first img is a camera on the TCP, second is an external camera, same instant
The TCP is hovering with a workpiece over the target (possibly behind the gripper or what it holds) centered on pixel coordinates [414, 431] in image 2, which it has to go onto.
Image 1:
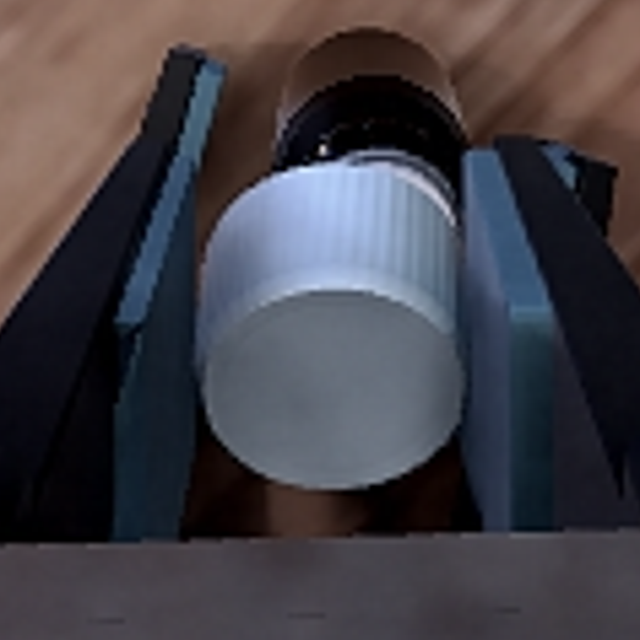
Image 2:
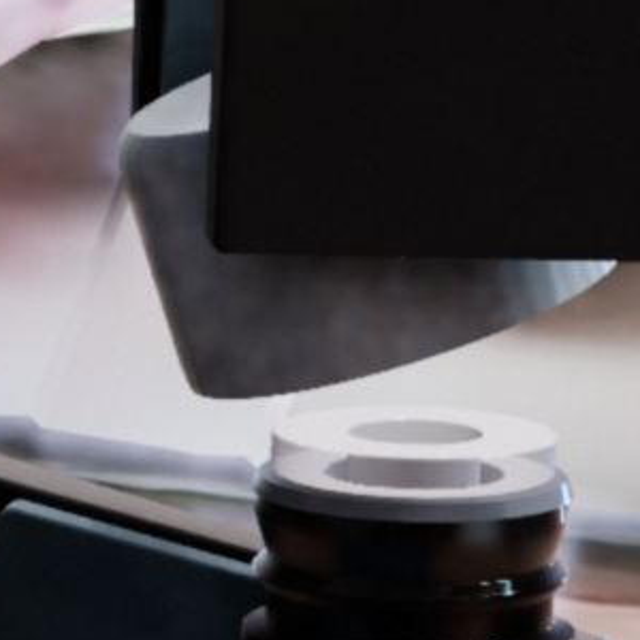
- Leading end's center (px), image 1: [334, 270]
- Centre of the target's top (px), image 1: [380, 246]
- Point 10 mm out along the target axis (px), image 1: [384, 285]
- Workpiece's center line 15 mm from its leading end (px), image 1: [334, 383]
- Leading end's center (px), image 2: [404, 317]
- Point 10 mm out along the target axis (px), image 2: [419, 265]
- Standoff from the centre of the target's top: 6.0 mm
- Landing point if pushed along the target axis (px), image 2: [401, 416]
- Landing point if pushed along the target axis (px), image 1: [334, 247]
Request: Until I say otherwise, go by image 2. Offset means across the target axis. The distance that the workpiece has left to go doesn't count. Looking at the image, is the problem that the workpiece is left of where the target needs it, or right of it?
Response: It's left of it.
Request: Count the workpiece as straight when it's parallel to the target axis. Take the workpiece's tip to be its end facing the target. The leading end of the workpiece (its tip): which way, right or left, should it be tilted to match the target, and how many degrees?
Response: Left, 19°
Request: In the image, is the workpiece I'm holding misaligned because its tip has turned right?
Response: Yes
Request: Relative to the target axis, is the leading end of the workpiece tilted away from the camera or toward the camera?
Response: Away
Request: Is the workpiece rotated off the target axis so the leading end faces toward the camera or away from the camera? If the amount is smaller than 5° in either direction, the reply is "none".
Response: none
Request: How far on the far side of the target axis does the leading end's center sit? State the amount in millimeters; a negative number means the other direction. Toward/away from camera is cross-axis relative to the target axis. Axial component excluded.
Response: 4.9
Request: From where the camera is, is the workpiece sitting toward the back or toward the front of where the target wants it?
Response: back
